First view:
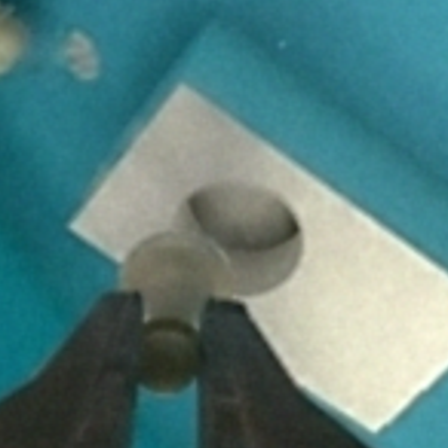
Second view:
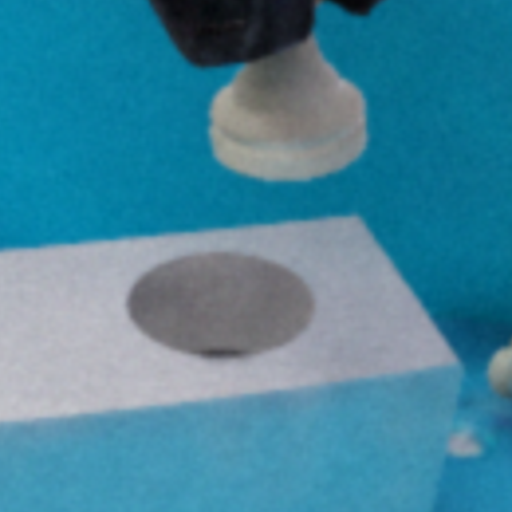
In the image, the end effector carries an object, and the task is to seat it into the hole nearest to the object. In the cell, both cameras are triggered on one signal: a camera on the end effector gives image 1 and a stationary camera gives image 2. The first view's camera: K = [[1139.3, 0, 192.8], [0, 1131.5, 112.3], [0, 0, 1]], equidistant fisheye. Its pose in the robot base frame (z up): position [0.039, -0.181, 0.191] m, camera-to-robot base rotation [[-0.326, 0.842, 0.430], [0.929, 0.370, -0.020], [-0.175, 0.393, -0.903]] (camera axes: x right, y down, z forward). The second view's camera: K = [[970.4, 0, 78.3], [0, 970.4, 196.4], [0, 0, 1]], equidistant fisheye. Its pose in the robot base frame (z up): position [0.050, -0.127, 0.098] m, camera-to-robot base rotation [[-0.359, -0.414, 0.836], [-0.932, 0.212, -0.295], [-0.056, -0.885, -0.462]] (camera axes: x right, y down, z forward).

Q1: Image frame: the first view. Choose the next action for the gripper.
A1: Swing the object's tail end 6.5 deg left, pivoting on its leading end. Move the object 7 mm right and 2 mm away from the camera. Then slide it straight in.

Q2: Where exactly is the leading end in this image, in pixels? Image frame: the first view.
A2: [177, 277]

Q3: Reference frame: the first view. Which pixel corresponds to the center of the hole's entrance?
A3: [236, 240]

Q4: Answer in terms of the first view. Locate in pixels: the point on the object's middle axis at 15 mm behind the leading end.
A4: [169, 339]

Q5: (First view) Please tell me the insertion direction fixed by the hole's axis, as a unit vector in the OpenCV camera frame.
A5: [0.18, -0.39, 0.90]

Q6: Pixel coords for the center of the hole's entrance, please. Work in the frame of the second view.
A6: [221, 300]

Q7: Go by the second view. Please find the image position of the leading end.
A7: [289, 142]

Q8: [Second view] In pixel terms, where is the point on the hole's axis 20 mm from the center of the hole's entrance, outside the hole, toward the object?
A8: [224, 138]

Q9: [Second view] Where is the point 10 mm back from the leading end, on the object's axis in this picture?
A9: [284, 54]

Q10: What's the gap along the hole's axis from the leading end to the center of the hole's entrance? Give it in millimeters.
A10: 19 mm

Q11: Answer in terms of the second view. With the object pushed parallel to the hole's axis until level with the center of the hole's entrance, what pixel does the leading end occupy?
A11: [281, 294]

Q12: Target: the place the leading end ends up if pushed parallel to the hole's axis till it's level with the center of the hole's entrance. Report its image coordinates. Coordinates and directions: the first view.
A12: [200, 215]

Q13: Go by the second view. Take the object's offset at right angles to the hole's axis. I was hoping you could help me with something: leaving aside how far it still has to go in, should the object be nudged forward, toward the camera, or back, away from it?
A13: forward
